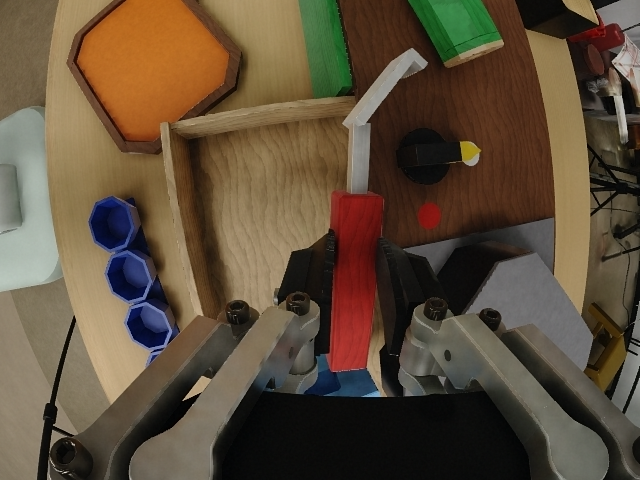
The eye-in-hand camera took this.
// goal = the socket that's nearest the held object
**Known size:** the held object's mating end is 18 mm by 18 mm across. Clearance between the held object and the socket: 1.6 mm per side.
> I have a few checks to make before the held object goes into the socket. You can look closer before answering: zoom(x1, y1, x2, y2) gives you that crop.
zoom(280, 230, 500, 450)
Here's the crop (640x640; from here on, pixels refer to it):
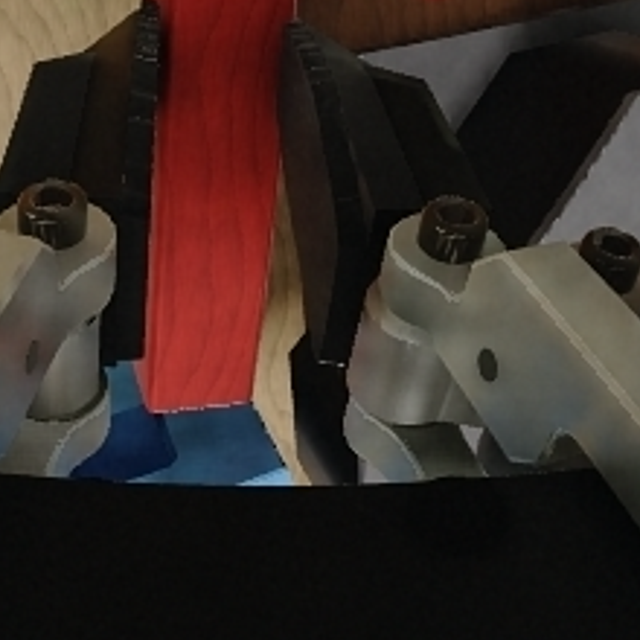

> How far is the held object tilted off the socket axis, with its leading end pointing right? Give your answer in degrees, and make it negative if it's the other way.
-18

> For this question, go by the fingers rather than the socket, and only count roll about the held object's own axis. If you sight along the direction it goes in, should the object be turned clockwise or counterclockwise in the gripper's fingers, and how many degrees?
Clockwise, 12 degrees

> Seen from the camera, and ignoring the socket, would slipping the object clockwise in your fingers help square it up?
Yes

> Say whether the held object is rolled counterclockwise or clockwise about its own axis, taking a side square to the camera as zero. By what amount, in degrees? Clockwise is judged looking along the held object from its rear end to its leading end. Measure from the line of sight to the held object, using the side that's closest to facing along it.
Counterclockwise, 16°

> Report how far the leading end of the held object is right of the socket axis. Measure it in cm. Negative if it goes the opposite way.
1.68

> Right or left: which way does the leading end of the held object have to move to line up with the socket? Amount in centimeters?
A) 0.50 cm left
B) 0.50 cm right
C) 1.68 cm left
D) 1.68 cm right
C

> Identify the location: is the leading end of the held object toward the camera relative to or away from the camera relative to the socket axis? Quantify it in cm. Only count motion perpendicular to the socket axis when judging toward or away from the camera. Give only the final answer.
Toward, 0.46 cm

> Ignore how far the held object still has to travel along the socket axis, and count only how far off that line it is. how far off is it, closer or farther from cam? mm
closer, 4.6 mm

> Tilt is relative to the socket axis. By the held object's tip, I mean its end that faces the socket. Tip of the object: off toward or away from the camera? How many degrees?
Away, 8°

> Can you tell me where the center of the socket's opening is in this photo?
(112, 448)

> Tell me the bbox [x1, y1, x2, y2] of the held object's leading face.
[128, 346, 254, 419]

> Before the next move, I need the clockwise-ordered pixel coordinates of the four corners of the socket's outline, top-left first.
(52, 433), (157, 399), (179, 463), (61, 501)

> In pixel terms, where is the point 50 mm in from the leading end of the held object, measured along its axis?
(210, 109)

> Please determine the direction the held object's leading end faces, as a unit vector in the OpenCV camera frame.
[-0.03, 0.96, 0.27]

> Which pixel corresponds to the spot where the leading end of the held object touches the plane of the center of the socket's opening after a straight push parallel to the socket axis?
(206, 430)

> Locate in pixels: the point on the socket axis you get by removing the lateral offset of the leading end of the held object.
(92, 400)
